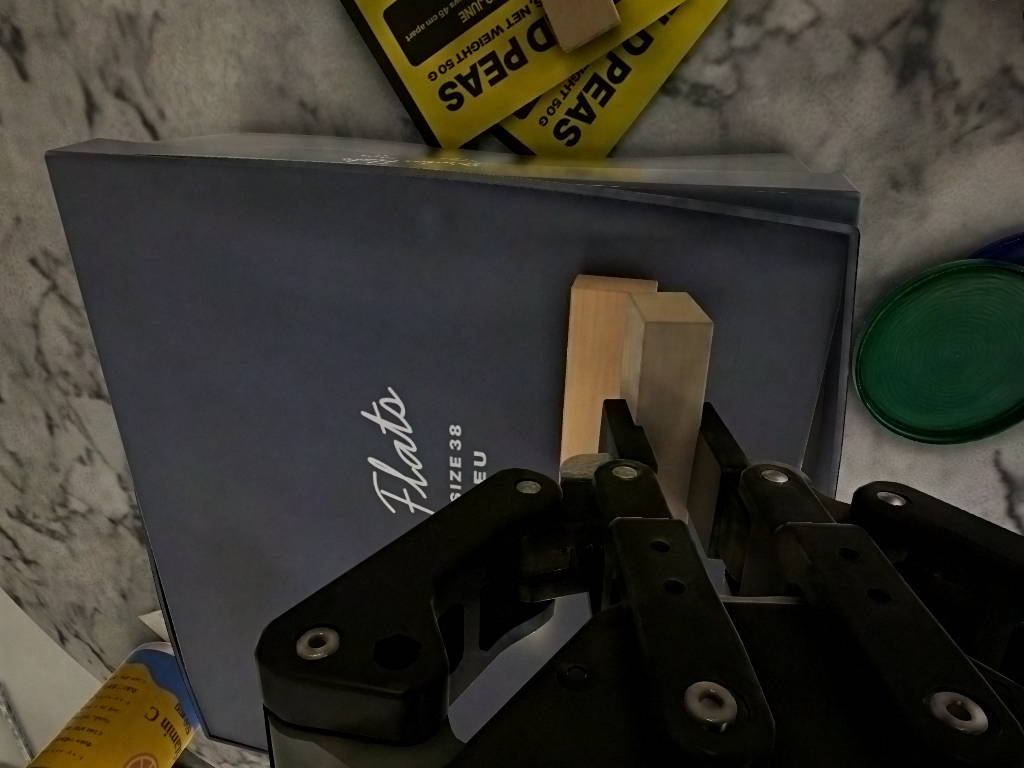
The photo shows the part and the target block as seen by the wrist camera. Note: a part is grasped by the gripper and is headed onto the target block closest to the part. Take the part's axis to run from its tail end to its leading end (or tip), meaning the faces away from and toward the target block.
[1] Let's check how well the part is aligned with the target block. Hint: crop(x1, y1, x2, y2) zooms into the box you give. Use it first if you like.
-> crop(420, 80, 940, 600)
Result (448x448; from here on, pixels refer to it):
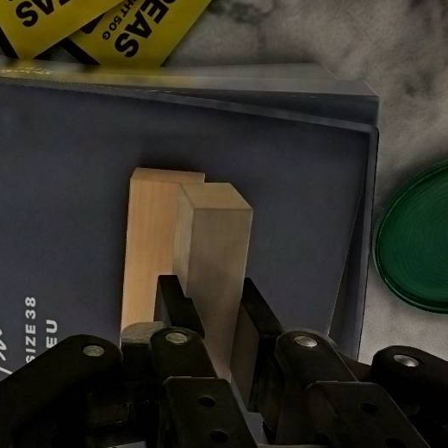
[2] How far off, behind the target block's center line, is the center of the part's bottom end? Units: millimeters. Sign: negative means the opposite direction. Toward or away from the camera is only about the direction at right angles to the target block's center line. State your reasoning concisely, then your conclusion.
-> Leading end at [193, 301], target block at [157, 279]
Gap along the axis ≈ 33.5 mm
Pushed straight on, it lands at [197, 257]
Its miss has a component of 27.6 px toward the viewer
Scale that way ≈ 2.48 px/mm
Offset = 27.6 / 2.48 = 11.1 mm
Answer: -11.1
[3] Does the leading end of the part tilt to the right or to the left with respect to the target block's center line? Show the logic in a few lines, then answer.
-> Leading end at [193, 301]
20 mm back along its center line: [205, 333]
If it were straight, that would be at [190, 335]
The difference has a component of 14.5 px to the right
At about 3.7 px/mm, that's 14.5 / 3.7 = 3.9 mm
Its tail end leans asin(3.9 / 20) = 11° that way, so its leading end points to the left
Answer: Left
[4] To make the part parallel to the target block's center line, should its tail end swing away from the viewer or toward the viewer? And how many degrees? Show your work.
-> Leading end at [193, 301]
20 mm back along its center line: [205, 333]
If it were straight, that would be at [190, 335]
The difference has a component of 3.6 px toward the viewer
At about 3.1 px/mm, that's 3.6 / 3.1 = 1.2 mm
Its tail end leans asin(1.2 / 20) = 3° that way, so its leading end points away from the viewer
Answer: 3 degrees away
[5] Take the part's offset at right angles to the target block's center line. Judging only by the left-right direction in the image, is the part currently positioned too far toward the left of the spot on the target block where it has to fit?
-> No
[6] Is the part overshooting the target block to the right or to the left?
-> right
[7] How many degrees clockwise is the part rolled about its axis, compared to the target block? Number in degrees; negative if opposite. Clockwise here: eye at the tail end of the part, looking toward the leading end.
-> -1
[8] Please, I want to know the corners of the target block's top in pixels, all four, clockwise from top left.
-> [129, 177], [205, 183], [182, 368], [117, 358]
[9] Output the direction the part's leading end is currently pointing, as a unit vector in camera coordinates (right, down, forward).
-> [0.02, -0.38, 0.92]
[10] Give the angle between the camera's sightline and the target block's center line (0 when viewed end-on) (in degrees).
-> 27
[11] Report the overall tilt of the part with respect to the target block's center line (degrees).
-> 12
